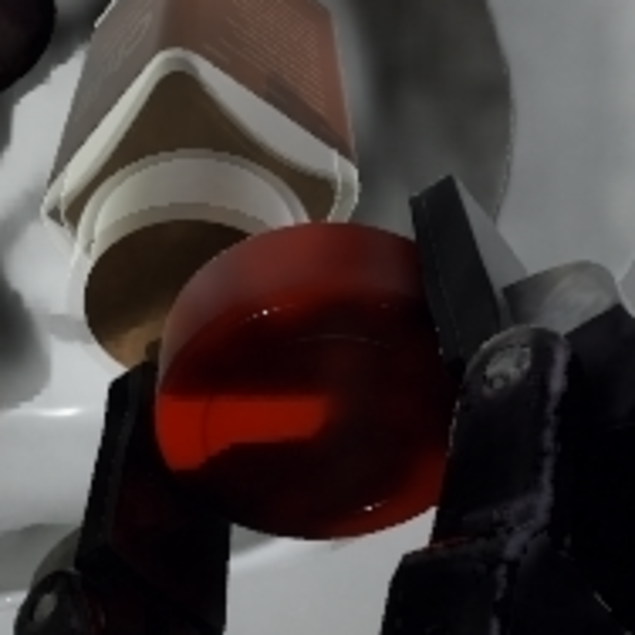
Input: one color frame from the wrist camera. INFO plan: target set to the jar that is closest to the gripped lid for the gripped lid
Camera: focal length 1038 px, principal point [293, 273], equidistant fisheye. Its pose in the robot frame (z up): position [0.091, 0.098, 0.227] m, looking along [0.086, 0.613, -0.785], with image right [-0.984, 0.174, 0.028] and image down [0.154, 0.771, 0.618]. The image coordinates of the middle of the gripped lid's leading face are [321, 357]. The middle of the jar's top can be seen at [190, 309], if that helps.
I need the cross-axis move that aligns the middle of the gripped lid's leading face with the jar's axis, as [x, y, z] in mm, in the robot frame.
[19.1, -0.2, 0.0]

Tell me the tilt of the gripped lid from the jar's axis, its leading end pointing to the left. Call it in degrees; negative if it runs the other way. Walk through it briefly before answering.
Leading end at [321, 357]
10 mm back along its center line: [324, 406]
If it were straight, that would be at [325, 409]
The difference has a component of 1.0 px to the left
At about 7.7 px/mm, that's 1.0 / 7.7 = 0.1 mm
Its back end leans asin(0.1 / 10) = 1° that way, so its leading end points to the right
Answer: -1

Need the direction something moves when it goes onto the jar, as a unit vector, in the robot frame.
[0.00, 0.00, -1.00]

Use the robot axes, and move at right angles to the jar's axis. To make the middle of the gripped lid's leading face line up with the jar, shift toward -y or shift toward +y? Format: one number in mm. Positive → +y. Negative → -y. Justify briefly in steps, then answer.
Move to the right ≈ -18.8 mm, along [-0.98, 0.20, 0.00]
Move away from the viewer ≈ 3.7 mm, along [0.20, 0.98, 0.00]
y: -18.8 × 0.2 + 3.7 × 0.98 = -0.1 mm
Answer: -0.1

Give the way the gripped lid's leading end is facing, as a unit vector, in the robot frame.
[0.00, 0.06, -1.00]

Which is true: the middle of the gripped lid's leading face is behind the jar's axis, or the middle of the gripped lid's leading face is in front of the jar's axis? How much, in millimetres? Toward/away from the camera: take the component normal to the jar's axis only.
3.7 mm in front

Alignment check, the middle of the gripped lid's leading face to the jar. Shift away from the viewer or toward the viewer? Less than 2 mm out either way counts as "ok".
away

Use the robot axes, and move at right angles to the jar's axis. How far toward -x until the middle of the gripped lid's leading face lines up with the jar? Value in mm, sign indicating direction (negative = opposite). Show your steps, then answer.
Move to the right ≈ -18.8 mm, along [-0.98, 0.20, 0.00]
Move away from the viewer ≈ 3.7 mm, along [0.20, 0.98, 0.00]
x: -18.8 × -0.98 + 3.7 × 0.2 = 19.2 mm
Answer: -19.2

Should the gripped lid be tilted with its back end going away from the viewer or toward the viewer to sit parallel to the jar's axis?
away

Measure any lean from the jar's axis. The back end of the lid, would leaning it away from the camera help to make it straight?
Yes

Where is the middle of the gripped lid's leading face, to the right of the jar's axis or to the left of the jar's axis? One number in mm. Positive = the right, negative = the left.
18.8
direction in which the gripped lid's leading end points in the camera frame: [-0.02, -0.57, 0.82]
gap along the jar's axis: 14.3 mm
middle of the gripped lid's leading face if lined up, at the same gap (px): [185, 376]
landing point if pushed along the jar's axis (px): [317, 290]
